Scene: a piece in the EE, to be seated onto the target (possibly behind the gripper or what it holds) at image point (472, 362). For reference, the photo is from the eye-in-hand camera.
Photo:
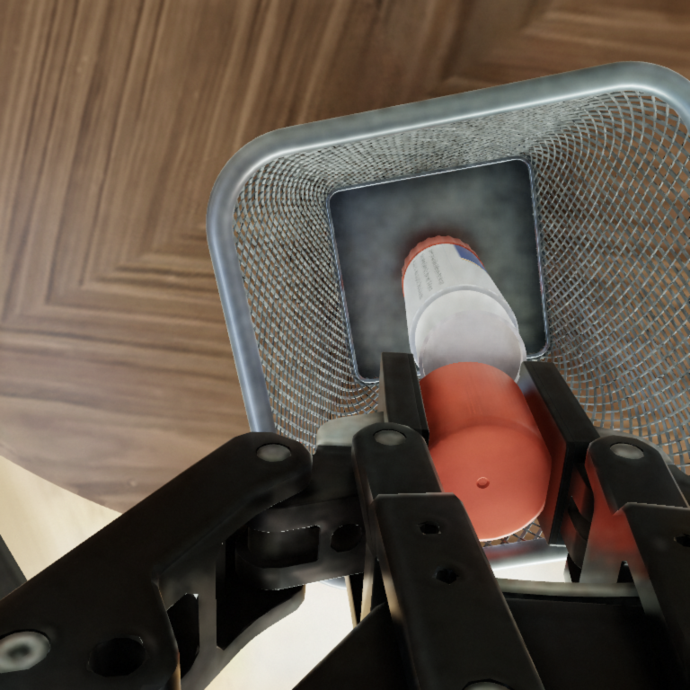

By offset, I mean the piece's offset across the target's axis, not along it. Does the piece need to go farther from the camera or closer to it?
Closer to the camera, by 10.3 mm.
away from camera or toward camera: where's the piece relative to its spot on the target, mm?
away from camera, 10.3 mm
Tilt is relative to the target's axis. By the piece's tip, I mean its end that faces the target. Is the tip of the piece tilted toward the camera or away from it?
toward
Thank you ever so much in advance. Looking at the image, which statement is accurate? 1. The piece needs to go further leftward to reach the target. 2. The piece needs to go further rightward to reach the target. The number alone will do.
2
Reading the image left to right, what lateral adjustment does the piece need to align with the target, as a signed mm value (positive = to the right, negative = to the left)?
+5.2 mm
